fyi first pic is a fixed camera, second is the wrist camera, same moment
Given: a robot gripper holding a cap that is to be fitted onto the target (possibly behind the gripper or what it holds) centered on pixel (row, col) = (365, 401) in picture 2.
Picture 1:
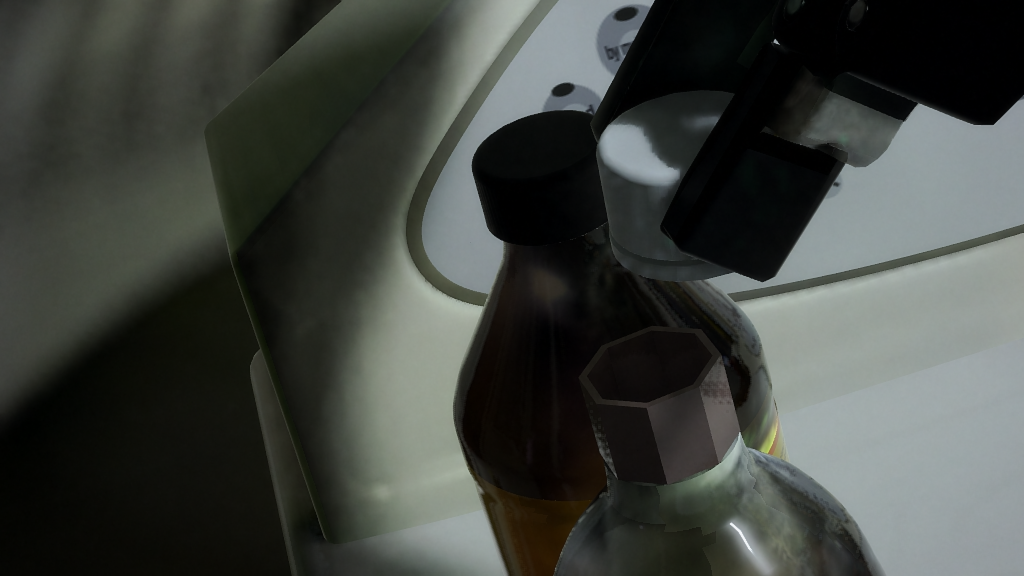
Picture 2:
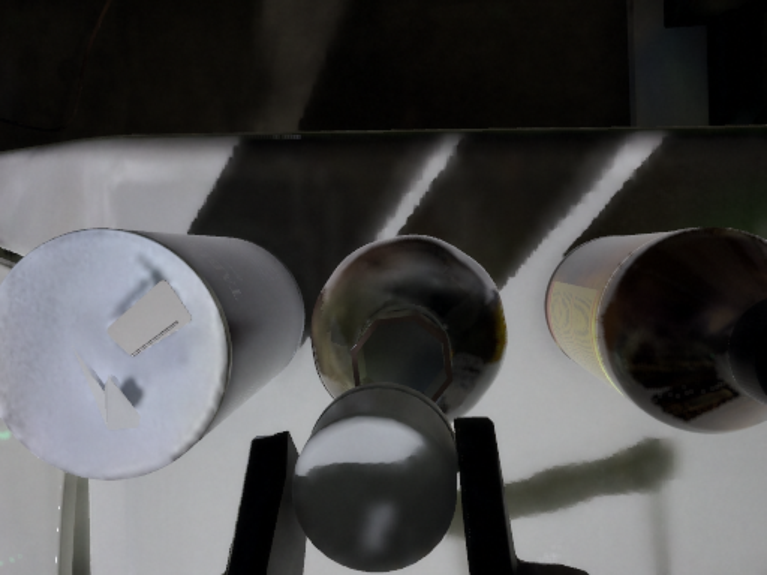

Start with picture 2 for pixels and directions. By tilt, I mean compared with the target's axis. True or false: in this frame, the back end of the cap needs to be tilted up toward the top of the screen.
True
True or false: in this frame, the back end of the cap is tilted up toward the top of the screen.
False
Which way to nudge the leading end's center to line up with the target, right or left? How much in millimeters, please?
right, 2.8 mm
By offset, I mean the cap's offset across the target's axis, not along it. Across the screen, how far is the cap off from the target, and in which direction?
2.8 mm to the left
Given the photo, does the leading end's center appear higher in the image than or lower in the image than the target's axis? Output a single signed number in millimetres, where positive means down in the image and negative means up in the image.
14.3
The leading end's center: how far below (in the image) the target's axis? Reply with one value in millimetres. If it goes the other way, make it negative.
14.3
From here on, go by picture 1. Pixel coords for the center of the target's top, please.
[649, 365]
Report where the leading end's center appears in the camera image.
[701, 232]
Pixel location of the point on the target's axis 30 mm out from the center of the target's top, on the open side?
[611, 223]
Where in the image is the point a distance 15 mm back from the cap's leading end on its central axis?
[686, 158]
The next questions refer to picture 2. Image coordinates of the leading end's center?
[383, 455]
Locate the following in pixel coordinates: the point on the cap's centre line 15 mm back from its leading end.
[377, 484]
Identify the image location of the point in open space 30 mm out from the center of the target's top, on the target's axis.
[395, 392]
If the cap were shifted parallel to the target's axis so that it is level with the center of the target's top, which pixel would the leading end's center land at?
[389, 423]
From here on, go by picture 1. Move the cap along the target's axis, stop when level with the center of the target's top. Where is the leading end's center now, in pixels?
[729, 349]
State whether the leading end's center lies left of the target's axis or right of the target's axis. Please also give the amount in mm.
right, 14.5 mm
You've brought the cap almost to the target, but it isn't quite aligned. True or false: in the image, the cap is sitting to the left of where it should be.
False
